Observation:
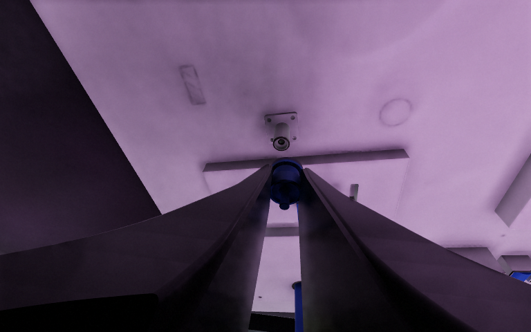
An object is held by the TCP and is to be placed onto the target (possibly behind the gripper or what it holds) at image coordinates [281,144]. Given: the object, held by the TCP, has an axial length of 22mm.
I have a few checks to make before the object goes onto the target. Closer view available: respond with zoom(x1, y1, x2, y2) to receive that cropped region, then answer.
zoom(230, 120, 350, 240)
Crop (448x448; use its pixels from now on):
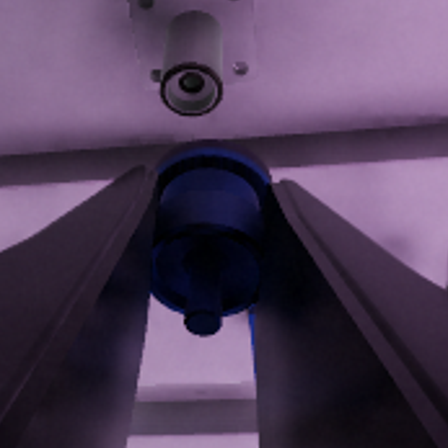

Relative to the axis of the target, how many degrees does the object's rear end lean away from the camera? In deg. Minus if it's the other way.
-2

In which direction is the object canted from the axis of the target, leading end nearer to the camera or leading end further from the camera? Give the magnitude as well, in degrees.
2 degrees further

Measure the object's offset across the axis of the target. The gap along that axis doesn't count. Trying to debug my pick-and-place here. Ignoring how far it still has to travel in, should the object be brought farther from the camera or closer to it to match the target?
Closer

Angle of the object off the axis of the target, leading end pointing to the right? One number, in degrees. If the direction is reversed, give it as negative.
+1

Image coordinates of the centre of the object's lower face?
(210, 187)

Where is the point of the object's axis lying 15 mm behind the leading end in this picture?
(205, 275)

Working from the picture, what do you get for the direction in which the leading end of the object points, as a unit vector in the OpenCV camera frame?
[0.10, -0.59, 0.80]

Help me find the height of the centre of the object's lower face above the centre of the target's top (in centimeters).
1.8

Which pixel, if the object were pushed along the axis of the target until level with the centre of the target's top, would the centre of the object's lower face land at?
(212, 103)

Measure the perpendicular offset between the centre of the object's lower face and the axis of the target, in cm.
0.3
